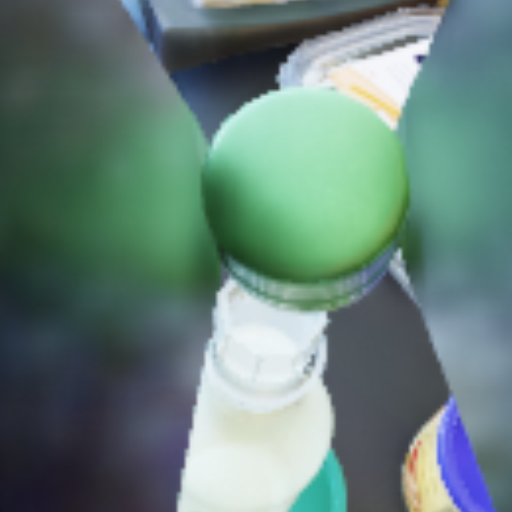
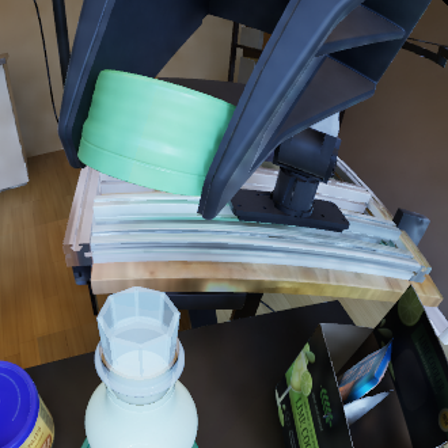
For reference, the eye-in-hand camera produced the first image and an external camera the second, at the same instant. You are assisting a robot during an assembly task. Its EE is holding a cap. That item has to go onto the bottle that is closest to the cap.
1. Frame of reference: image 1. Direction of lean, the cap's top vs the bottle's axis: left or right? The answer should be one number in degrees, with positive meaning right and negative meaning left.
-5

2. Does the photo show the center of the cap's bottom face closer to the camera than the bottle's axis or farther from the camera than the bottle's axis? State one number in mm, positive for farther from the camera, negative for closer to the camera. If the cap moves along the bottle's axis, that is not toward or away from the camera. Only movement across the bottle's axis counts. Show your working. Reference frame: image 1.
Image 1: leading end at [307, 222], bottle at [272, 306]
Image 2: leading end at [147, 168], bottle at [138, 315]
Let g be the gap along the axis, d the offset away from image 1's camera, and s the offset to the right in image 1
s ≈ 1.8 mm
In image 1 it looks 12.4 mm out along the axis: 0.47 g + 0.88 d - 0.01 s = 12.4
In image 2 it looks 27.6 mm out along the axis: 0.65 g - 0.55 d + 0.52 s = 27.6
Solving: g = 36.5 mm, d = -5.4 mm
=> -5.4

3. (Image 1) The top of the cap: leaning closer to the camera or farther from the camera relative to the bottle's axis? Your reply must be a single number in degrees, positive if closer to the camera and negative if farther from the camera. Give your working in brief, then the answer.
If it were straight, the cap would be seen about 35° from end-on
It's seen about 18° from end-on
Its top leans 35 - 18 = 17° closer to the camera, so its leading end points farther from the camera
=> 17
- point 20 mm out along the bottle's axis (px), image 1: [287, 249]
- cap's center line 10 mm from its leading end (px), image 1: [306, 197]
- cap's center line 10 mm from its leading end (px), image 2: [162, 119]
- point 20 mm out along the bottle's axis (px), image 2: [136, 252]
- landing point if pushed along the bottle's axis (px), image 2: [147, 299]
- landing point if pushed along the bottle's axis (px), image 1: [275, 334]
